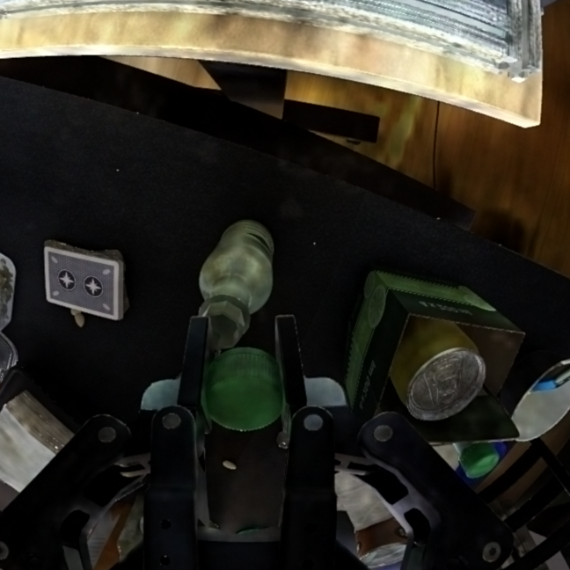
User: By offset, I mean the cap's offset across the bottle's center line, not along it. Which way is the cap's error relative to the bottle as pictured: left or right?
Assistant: Right

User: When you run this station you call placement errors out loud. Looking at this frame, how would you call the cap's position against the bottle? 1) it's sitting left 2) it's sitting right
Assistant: 2

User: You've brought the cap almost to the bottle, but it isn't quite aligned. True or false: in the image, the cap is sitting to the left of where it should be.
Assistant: False

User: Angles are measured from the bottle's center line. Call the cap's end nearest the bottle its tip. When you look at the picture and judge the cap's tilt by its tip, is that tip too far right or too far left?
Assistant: The tip is too far left.

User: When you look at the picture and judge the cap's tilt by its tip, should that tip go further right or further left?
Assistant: The tip should go further right.

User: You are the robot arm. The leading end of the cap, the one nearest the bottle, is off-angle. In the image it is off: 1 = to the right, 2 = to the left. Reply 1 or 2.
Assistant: 2

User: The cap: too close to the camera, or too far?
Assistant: Too close
